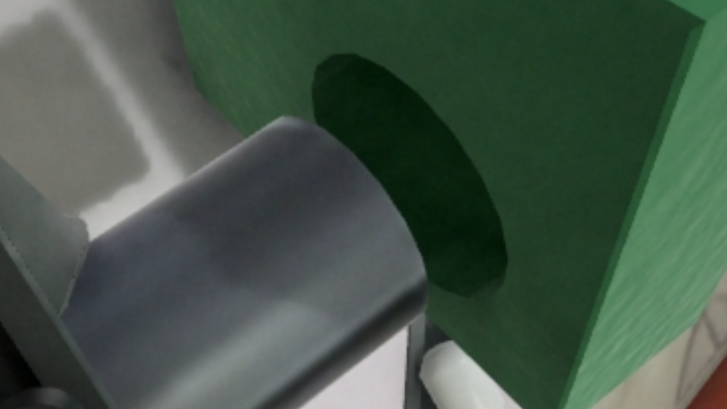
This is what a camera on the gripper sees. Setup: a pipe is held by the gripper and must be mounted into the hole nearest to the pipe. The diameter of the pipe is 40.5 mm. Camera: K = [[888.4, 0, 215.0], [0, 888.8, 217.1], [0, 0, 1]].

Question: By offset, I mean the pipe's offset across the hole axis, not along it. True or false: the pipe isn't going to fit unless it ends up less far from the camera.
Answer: True

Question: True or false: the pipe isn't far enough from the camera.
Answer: False

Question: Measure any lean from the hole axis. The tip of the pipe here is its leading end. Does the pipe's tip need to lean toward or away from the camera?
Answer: It needs to lean toward the camera.

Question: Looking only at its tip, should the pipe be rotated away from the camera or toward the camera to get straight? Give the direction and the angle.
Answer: Toward the camera, 2°
